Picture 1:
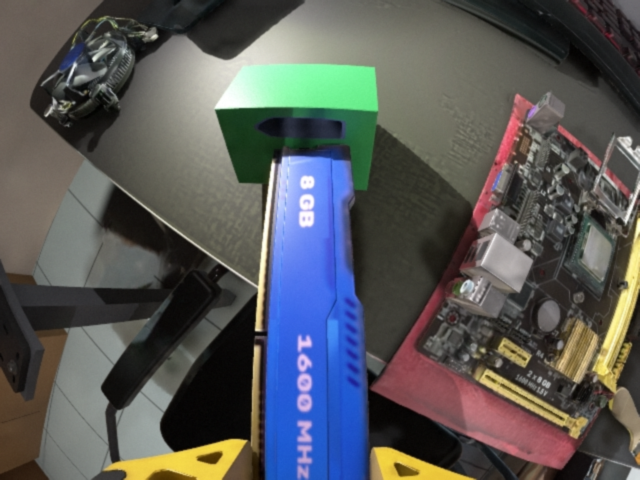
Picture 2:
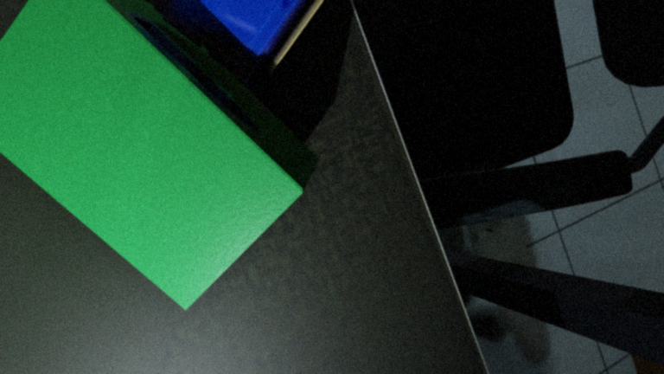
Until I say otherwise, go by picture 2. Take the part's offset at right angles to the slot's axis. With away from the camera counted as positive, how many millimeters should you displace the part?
-10 mm

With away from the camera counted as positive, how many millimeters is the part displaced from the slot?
10 mm

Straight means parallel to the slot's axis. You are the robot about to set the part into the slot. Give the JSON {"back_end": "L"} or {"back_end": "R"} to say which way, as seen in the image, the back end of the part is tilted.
{"back_end": "L"}

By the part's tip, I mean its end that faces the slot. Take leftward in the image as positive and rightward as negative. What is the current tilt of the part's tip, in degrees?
-5.5°

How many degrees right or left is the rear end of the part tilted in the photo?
5.5° left.

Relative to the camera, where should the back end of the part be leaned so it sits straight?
Toward the camera

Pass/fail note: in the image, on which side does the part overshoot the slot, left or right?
Left

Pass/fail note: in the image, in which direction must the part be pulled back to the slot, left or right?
Right

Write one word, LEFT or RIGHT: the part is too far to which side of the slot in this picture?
LEFT
